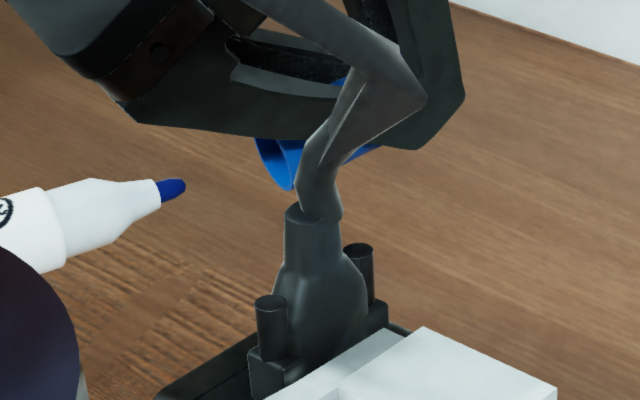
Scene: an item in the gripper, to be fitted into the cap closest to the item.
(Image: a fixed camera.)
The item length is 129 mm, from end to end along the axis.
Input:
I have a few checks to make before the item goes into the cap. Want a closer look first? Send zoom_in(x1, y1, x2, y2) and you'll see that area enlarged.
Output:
zoom_in(20, 0, 350, 330)
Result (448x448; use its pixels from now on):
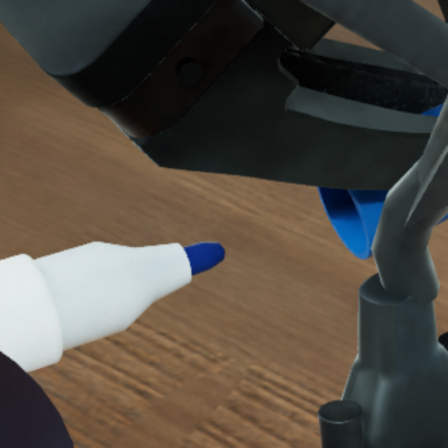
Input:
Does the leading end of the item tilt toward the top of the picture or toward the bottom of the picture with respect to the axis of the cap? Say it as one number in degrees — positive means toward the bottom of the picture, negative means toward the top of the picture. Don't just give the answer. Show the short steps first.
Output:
Leading end at (225, 249)
30 mm back along its center line: (23, 312)
If it were straight, that would be at (30, 341)
The difference has a component of 29.0 px toward the top of the picture
At about 7.42 px/mm, that's 29.0 / 7.42 = 3.9 mm
Its back end leans asin(3.9 / 30) = 7° that way, so its leading end points toward the bottom of the picture
So: 7
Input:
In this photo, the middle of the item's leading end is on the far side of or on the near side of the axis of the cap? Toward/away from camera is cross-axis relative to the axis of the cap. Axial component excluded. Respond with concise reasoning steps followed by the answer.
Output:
Leading end at (225, 249), cap at (342, 210)
Gap along the axis ≈ 16.9 mm
Pushed straight in, it lands at (330, 200)
Its miss has a component of 6.3 px to the far side
Scale that way ≈ 2.06 px/mm
Offset = 6.3 / 2.06 = 3.1 mm
So: Far side
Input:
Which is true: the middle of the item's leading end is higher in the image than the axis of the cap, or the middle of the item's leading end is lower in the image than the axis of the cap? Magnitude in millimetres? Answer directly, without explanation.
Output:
Higher, 2.0 mm
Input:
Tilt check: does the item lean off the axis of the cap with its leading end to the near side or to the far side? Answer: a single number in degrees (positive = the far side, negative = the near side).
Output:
5
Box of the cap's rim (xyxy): [318, 166, 366, 254]
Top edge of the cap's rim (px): (321, 166)
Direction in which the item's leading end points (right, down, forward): [0.87, -0.29, 0.39]
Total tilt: 9°
